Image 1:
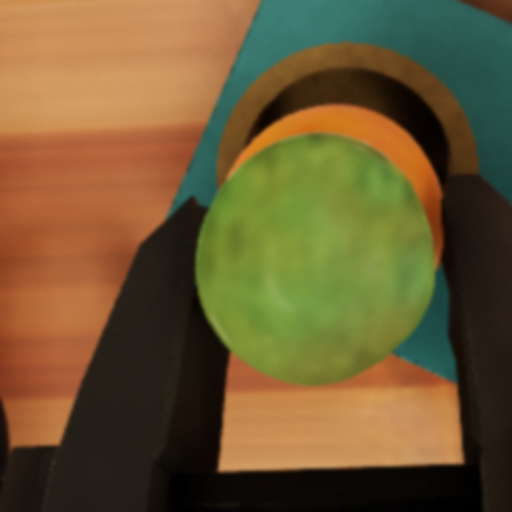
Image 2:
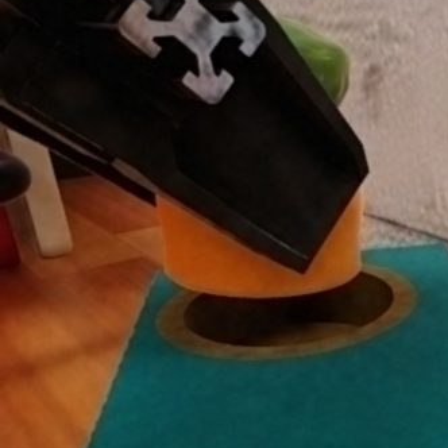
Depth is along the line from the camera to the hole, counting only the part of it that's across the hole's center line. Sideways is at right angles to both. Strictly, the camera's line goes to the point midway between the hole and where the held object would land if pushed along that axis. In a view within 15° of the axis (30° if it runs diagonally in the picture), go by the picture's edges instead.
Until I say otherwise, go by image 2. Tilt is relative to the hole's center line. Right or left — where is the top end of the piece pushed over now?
It is pushed over to the right.

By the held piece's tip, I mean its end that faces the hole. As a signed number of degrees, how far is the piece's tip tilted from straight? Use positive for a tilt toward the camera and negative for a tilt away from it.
+2°

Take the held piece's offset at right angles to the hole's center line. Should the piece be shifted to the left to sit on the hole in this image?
No

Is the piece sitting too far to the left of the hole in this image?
Yes

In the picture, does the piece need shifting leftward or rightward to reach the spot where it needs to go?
It needs shifting rightward.
